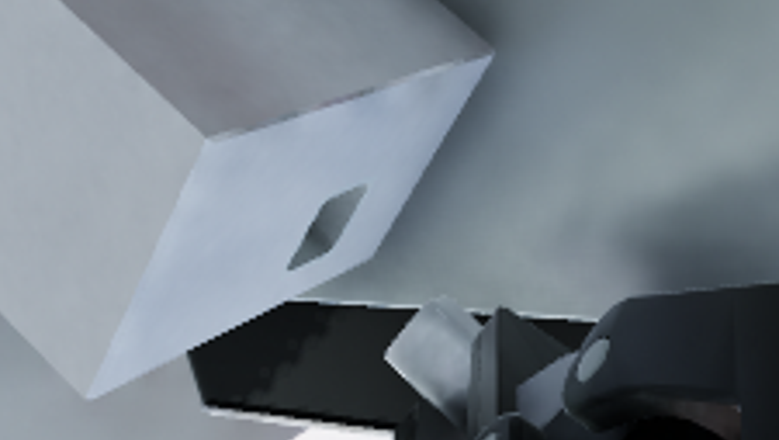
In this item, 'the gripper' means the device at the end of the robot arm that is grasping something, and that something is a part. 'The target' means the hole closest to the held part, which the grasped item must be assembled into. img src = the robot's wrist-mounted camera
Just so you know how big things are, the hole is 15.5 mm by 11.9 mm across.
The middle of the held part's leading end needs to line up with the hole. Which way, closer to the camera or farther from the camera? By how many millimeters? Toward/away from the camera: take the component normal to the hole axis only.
closer, 2.2 mm

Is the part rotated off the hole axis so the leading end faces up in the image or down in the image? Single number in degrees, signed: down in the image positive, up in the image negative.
0

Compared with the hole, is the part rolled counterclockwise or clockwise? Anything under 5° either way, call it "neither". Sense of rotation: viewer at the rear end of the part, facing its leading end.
clockwise

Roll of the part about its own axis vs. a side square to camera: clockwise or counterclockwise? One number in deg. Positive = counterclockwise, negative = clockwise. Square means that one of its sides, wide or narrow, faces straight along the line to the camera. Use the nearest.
22
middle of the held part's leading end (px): [413, 323]
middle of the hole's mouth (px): [327, 227]
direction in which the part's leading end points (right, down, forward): [-0.73, -0.67, 0.17]
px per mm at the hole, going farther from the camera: 2.1
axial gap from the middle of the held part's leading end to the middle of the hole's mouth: 19.2 mm
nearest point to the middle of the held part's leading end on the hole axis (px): [419, 312]
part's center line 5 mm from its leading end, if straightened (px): [437, 345]
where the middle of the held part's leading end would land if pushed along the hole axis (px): [323, 238]
